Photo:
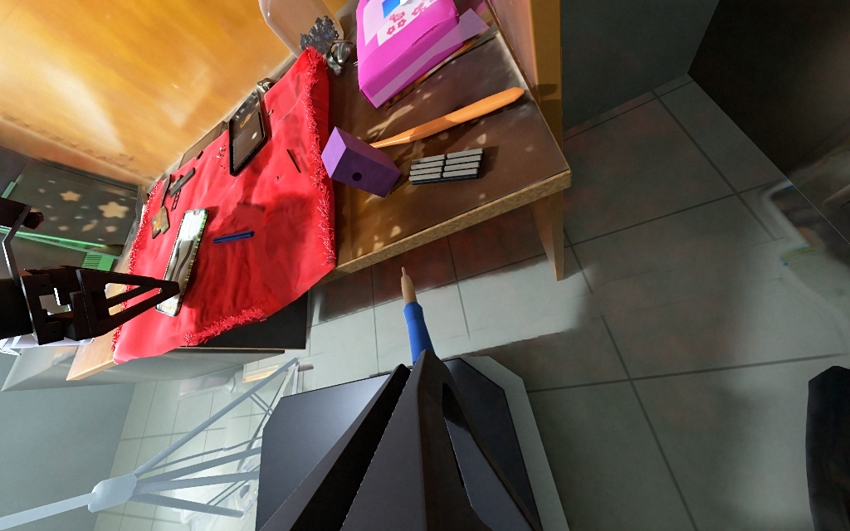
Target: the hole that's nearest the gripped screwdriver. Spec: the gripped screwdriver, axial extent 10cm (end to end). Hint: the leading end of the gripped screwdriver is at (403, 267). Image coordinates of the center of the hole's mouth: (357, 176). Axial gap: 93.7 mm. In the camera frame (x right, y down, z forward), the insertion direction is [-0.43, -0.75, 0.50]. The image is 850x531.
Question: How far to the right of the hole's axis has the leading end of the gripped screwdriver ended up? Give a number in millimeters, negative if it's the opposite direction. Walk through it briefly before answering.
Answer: Leading end at (403, 267), hole at (357, 176)
Gap along the axis ≈ 93.7 mm
Pushed straight in, it lands at (356, 176)
Its miss has a component of 0.3 px to the left
Scale that way ≈ 1.29 px/mm
Offset = 0.3 / 1.29 = 0.2 mm
Final answer: -0.2
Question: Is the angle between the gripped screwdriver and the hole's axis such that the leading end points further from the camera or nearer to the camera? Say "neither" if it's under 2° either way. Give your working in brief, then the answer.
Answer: If it were straight, the gripped screwdriver would be seen about 58° from end-on
It's seen about 47° from end-on
Its tail end leans 58 - 47 = 11° nearer to the camera, so its leading end points further from the camera
Final answer: Further
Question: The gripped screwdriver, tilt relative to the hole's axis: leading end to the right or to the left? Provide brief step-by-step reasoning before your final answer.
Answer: Leading end at (403, 267)
50 mm back along its center line: (421, 346)
If it were straight, that would be at (442, 345)
The difference has a component of 18.4 px to the left
At about 2.14 px/mm, that's 18.4 / 2.14 = 8.6 mm
Its tail end leans asin(8.6 / 50) = 10° that way, so its leading end points to the right
Final answer: Right
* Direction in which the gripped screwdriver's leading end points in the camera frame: [-0.23, -0.71, 0.67]
